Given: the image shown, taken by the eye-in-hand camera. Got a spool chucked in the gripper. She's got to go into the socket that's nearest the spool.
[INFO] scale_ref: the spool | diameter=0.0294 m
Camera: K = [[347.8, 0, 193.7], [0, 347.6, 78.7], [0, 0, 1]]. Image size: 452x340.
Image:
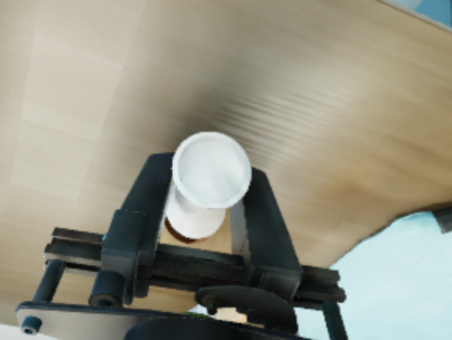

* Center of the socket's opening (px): (192, 210)
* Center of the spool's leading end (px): (195, 206)
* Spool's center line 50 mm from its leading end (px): (211, 169)
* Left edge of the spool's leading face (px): (165, 206)
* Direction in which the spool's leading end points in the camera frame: [-0.11, 0.57, 0.81]
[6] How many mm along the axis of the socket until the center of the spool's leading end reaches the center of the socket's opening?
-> Unclear from nearly end-on: about 1 to 21 mm. A look from the side would help.
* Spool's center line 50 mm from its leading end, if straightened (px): (219, 192)
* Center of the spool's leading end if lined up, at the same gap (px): (193, 210)
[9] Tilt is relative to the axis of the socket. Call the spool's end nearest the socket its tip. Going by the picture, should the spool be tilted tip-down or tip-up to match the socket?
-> tip-up
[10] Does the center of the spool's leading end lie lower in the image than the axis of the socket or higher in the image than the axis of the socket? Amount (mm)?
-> Higher, 1.8 mm
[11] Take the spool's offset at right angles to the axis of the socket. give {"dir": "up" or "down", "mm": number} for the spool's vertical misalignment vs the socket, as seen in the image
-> {"dir": "up", "mm": 1.8}
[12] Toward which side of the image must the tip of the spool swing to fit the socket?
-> Left
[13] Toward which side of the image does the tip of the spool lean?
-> Right
